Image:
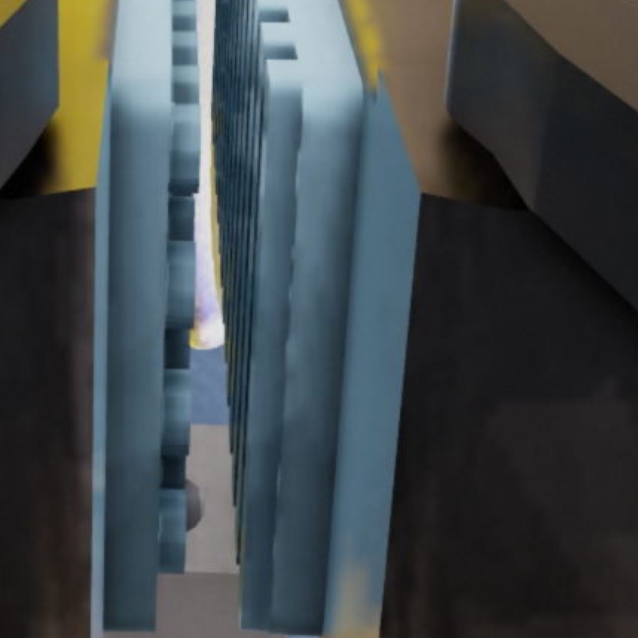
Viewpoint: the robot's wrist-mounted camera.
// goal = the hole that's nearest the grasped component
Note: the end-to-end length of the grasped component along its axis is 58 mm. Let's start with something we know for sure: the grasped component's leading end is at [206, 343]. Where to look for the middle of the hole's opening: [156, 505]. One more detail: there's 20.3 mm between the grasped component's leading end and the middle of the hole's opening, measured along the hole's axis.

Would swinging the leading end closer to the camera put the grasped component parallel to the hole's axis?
no
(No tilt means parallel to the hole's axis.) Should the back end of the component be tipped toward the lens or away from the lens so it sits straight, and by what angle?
Toward the lens, 12°
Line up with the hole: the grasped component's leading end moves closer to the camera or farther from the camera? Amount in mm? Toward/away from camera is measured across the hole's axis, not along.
farther, 4.1 mm
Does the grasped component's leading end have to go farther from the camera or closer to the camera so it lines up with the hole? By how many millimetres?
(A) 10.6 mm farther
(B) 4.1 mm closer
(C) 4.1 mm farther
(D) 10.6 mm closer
C
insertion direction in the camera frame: [0.06, 0.80, 0.60]
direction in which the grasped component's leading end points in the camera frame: [0.04, 0.90, 0.42]
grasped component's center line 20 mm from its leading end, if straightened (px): [200, 107]
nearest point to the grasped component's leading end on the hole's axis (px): [146, 309]
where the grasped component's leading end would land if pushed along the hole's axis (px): [211, 540]
